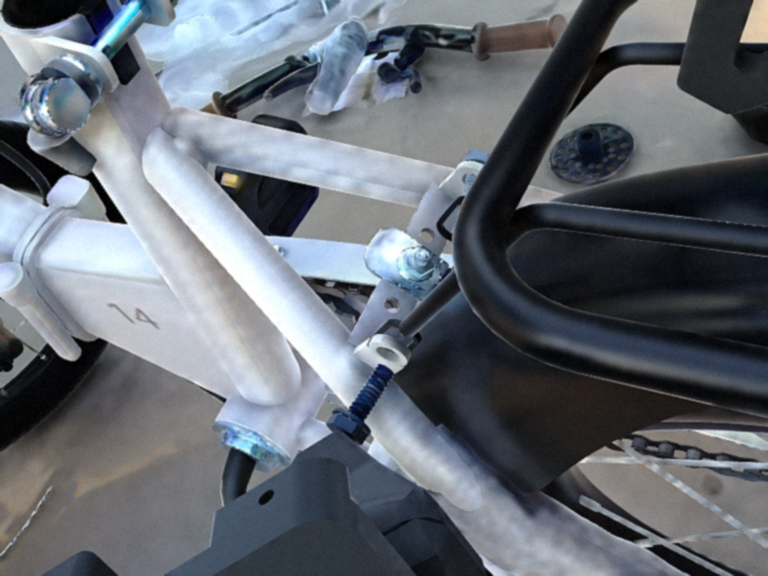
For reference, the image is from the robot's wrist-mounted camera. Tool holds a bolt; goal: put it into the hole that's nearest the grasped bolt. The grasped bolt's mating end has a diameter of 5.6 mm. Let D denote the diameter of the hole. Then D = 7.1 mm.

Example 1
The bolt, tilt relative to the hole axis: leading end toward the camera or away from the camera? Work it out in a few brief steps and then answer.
Leading end at [386, 370]
20 mm back along its center line: [346, 429]
If it were straight, that would be at [355, 432]
The difference has a component of 1.9 px away from the camera
At about 1.19 px/mm, that's 1.9 / 1.19 = 1.6 mm
Its back end leans asin(1.6 / 20) = 5° that way, so its leading end points toward the camera
Answer: Toward
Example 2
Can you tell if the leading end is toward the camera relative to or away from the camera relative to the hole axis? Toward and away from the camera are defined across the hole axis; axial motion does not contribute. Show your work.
Leading end at [386, 370], hole at [387, 354]
Gap along the axis ≈ 5.2 mm
Pushed straight in, it lands at [393, 354]
Its miss has a component of 2.3 px toward the camera
Scale that way ≈ 1.47 px/mm
Offset = 2.3 / 1.47 = 1.6 mm
Answer: Toward
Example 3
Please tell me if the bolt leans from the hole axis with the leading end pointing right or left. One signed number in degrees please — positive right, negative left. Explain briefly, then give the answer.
Leading end at [386, 370]
20 mm back along its center line: [346, 429]
If it were straight, that would be at [355, 432]
The difference has a component of 8.7 px left
At about 3.76 px/mm, that's 8.7 / 3.76 = 2.3 mm
Its back end leans asin(2.3 / 20) = 7° that way, so its leading end points right
Answer: 7
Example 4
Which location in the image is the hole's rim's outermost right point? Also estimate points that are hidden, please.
[399, 360]
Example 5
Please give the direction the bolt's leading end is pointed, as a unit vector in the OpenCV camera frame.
[0.53, -0.75, 0.40]
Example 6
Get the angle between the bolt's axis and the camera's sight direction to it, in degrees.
71
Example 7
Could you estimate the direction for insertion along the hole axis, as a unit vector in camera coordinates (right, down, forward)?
[0.41, -0.78, 0.48]
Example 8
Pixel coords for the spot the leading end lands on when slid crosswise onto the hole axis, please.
[380, 369]
